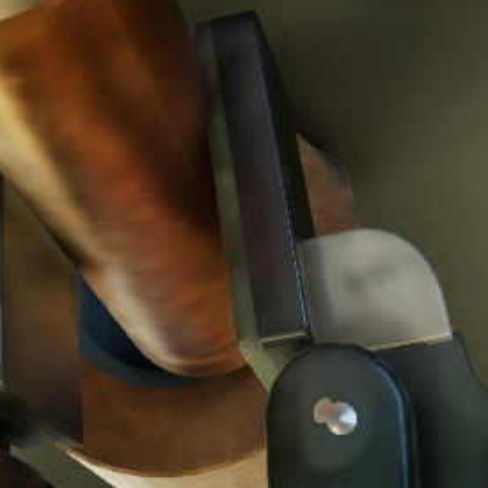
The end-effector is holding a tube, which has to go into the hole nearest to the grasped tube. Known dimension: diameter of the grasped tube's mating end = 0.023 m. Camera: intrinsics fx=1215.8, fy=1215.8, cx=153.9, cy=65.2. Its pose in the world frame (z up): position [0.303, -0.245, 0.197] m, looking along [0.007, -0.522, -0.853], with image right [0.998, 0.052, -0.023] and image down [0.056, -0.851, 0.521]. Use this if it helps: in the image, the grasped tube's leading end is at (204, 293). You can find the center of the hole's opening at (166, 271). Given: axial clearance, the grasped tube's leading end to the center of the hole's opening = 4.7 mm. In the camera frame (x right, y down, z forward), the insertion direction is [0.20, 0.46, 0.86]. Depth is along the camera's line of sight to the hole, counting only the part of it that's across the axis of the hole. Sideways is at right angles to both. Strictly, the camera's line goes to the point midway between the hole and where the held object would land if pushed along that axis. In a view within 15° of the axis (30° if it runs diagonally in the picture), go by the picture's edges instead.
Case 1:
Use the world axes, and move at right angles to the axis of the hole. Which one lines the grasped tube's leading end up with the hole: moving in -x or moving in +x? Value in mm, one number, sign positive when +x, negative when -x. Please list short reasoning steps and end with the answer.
Move right ≈ -2.9 mm, along [0.83, 0.44, -0.34]
Move away from the camera ≈ 7.3 mm, along [-0.50, 0.34, -0.80]
x: -2.9 × 0.83 + 7.3 × -0.5 = -6.1 mm
Answer: -6.1
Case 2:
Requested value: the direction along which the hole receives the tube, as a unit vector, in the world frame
[0.23, -0.83, -0.50]
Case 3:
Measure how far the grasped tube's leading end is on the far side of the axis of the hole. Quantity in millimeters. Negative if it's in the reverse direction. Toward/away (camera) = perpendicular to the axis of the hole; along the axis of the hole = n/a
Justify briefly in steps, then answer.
Leading end at (204, 293), hole at (166, 271)
Gap along the axis ≈ 4.7 mm
Pushed straight in, it lands at (210, 303)
Its miss has a component of 49.6 px toward the camera
Scale that way ≈ 6.79 px/mm
Offset = 49.6 / 6.79 = 7.3 mm
Answer: -7.3
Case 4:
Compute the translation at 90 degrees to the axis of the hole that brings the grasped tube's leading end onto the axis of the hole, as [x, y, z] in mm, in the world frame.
[-6.1, 1.2, -4.8]
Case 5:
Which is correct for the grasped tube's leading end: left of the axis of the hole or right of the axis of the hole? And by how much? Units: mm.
right, 2.9 mm
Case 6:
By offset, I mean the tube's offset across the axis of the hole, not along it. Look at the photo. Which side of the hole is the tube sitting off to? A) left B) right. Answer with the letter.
B
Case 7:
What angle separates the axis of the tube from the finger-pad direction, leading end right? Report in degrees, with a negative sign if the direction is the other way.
-1
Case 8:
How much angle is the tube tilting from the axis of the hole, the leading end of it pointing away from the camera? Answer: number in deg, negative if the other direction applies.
-4
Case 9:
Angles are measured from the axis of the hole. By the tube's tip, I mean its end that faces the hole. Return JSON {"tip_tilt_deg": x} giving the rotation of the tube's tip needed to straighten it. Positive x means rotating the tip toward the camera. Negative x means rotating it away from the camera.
{"tip_tilt_deg": -4}
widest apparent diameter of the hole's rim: 200 px
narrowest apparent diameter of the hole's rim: 187 px
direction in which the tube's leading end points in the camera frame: [0.24, 0.51, 0.82]
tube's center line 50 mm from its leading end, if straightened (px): (120, 142)
